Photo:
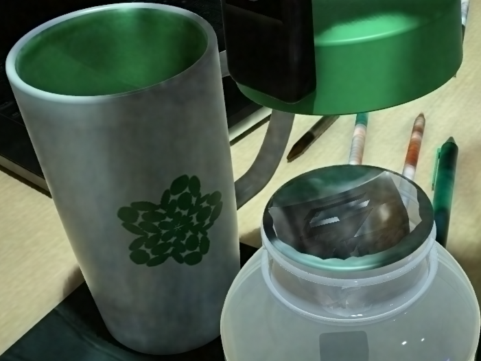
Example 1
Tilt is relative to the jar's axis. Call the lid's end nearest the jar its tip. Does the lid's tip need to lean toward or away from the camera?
It needs to lean away from the camera.
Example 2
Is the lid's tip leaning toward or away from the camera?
It's leaning toward the camera.
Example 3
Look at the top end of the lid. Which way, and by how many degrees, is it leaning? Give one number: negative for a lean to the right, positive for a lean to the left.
+4°
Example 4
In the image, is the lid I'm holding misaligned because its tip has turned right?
Yes
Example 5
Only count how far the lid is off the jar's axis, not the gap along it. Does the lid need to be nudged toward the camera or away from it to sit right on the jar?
Toward it
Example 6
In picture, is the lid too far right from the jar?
Yes
